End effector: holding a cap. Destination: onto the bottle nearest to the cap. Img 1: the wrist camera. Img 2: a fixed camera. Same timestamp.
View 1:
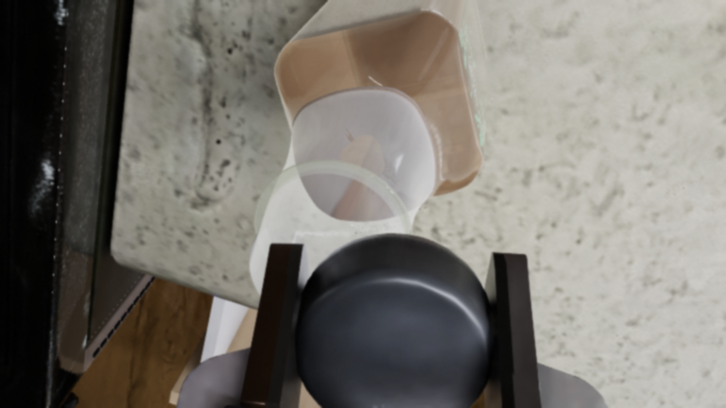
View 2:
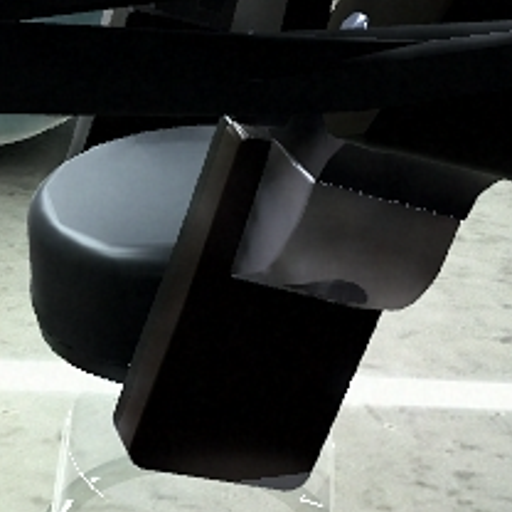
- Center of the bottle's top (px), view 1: (316, 275)
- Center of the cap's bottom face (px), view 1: (394, 316)
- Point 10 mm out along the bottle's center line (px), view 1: (305, 302)
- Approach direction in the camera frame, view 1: [0.16, -0.47, 0.87]
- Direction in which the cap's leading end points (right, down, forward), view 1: [0.07, -0.39, 0.92]
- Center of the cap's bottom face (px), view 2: (196, 303)
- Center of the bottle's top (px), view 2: (197, 431)
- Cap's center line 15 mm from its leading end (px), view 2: (188, 192)
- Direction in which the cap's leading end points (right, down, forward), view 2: [0.12, 0.86, 0.50]
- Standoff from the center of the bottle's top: 5.2 mm
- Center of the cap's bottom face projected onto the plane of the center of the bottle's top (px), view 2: (193, 338)
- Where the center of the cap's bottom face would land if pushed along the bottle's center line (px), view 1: (397, 301)

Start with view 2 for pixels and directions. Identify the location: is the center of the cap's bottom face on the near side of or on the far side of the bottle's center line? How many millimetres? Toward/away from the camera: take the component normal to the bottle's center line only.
Far side, 18.5 mm

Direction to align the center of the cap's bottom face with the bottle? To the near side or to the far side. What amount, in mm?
Near side, 18.5 mm

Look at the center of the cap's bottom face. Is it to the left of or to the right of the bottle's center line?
Left

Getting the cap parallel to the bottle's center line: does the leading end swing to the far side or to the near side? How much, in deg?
Far side, 3.3°

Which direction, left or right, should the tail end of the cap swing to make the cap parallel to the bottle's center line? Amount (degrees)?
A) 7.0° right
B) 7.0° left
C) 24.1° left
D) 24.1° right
A

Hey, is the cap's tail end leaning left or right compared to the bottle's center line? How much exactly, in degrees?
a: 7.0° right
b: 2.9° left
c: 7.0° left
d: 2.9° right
c
